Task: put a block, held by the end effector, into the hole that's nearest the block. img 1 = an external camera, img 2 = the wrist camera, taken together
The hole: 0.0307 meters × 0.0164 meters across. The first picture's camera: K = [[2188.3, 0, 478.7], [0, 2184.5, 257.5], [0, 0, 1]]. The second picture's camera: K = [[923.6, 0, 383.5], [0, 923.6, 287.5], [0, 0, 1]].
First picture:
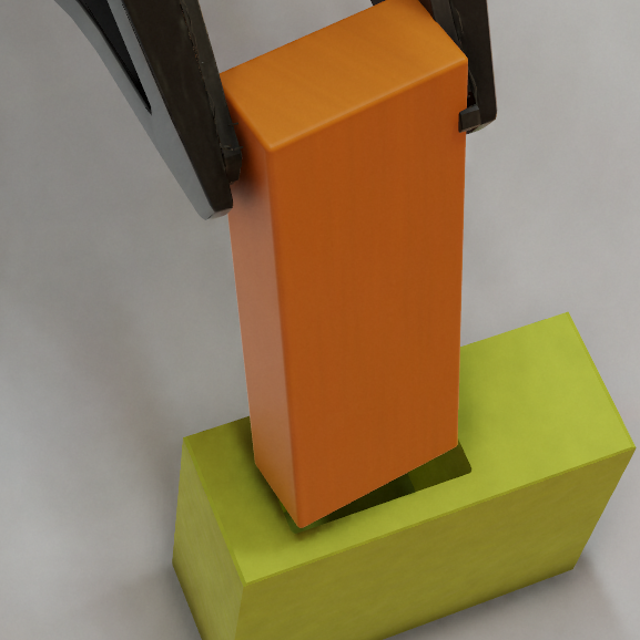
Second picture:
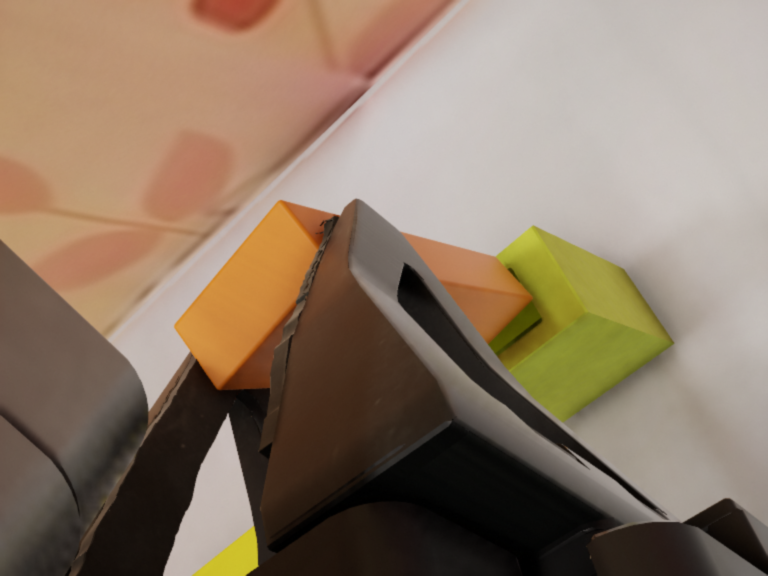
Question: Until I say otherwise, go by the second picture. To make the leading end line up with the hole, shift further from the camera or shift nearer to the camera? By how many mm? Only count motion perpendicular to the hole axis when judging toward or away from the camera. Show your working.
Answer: The second picture: leading end at [473, 318], hole at [479, 330]
The first picture: leading end at [356, 455], hole at [364, 457]
Let g be the gap along the axis, d the offset away from the second picture's camera, and s the offset downward in the second picture
s ≈ -2.4 mm
In the second picture it looks 2.1 mm out along the axis: 0.54 g + 0.84 d + 0.01 s = 2.1
In the first picture it looks -1.2 mm across the axis (right is positive): 0.97 d + 0.23 s = -1.2
Solving: g = 5.0 mm, d = -0.7 mm
Answer: further, 0.7 mm

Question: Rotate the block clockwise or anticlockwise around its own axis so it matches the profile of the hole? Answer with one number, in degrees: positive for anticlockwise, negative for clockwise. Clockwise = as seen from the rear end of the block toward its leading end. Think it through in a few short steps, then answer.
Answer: Across its leading end, its midline runs from [434, 359] to [514, 276]
Matched to the hole, that would run from [429, 352] to [519, 283]
So it's rolled about 8° anticlockwise
Answer: -8

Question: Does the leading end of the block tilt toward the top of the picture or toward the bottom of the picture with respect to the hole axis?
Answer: up

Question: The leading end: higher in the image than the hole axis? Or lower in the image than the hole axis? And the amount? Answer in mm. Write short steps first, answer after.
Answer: Leading end at [473, 318], hole at [479, 330]
Gap along the axis ≈ 5.0 mm
Pushed straight in, it lands at [484, 321]
Its miss has a component of 10.0 px toward the top of the picture
Scale that way ≈ 4.11 px/mm
Offset = 10.0 / 4.11 = 2.4 mm
Answer: higher, 2.4 mm

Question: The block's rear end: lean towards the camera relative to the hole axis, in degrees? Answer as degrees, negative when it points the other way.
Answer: 10
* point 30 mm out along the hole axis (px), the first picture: [386, 373]
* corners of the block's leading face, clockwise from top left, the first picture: [253, 463], [411, 382], [459, 446], [299, 531]
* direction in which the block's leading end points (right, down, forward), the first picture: [-0.02, 0.61, 0.79]
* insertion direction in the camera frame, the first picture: [-0.15, 0.49, 0.86]
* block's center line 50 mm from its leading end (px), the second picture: [370, 308]
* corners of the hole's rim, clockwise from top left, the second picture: [420, 340], [510, 266], [543, 320], [448, 394]
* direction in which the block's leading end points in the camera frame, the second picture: [0.48, 0.07, 0.88]
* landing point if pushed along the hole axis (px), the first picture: [353, 467]

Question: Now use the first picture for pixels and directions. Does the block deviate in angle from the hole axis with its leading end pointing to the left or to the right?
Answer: right

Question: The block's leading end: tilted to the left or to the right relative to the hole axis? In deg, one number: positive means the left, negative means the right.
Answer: -9
